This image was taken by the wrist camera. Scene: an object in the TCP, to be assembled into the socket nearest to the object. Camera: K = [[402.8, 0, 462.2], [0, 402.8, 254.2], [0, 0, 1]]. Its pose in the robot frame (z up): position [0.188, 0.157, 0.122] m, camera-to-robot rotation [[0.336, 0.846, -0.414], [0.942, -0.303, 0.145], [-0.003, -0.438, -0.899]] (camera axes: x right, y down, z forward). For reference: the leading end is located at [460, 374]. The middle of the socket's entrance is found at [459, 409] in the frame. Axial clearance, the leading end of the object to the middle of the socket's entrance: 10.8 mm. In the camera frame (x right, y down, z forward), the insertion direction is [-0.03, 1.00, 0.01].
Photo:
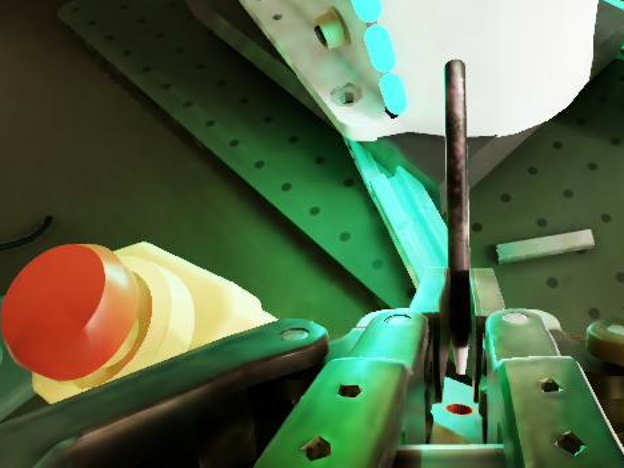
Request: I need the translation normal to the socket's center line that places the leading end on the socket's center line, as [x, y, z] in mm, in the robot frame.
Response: [-0.1, -0.1, -0.2]
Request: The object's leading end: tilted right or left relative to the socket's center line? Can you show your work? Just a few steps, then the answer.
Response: Leading end at [460, 374]
50 mm back along its center line: [457, 210]
If it were straight, that would be at [466, 209]
The difference has a component of 9.2 px left
At about 3.28 px/mm, that's 9.2 / 3.28 = 2.8 mm
Its back end leans asin(2.8 / 50) = 3° that way, so its leading end points right
So: right
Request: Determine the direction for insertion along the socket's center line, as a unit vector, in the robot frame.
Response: [0.83, -0.34, -0.44]
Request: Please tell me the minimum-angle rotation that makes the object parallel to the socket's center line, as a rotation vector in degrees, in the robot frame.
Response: [-1, 1, -3]
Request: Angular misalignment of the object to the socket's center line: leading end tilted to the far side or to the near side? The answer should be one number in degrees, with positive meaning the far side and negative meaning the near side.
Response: -1
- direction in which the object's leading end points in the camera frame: [0.02, 1.00, -0.01]
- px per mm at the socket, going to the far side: 1.3
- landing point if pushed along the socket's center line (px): [459, 409]
